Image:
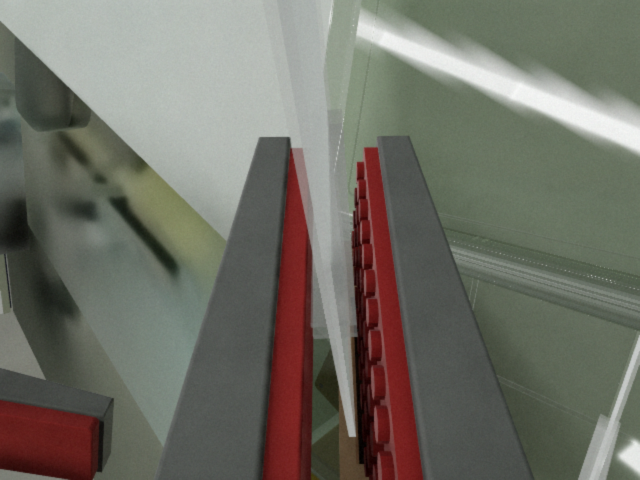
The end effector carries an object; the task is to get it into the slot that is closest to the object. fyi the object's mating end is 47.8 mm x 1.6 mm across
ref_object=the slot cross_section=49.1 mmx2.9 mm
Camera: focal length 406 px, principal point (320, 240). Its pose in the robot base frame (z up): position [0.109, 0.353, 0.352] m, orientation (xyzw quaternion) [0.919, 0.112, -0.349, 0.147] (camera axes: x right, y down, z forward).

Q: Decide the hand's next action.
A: Move the object 1.9 mm right and 2.8 mm towards the camera. Then guide it straight in.

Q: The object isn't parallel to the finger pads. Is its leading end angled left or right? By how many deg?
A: 5° right

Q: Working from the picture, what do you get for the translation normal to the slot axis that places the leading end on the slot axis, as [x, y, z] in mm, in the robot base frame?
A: [3.2, -0.9, 0.3]

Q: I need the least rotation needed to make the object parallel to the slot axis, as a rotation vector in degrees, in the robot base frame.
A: [0, 0, 0]

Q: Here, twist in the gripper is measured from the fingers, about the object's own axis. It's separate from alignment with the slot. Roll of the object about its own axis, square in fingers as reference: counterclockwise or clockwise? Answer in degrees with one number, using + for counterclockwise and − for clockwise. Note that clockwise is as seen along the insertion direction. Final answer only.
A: 1

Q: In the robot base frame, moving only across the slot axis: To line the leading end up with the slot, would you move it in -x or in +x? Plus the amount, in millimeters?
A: 3.2 mm +x
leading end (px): (347, 343)
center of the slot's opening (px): (357, 369)
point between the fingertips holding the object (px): (333, 207)
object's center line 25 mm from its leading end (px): (342, 296)
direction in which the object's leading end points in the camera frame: [0.11, 0.63, 0.77]
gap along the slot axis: 11.9 mm
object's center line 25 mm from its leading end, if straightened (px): (341, 296)
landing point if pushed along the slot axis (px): (350, 361)
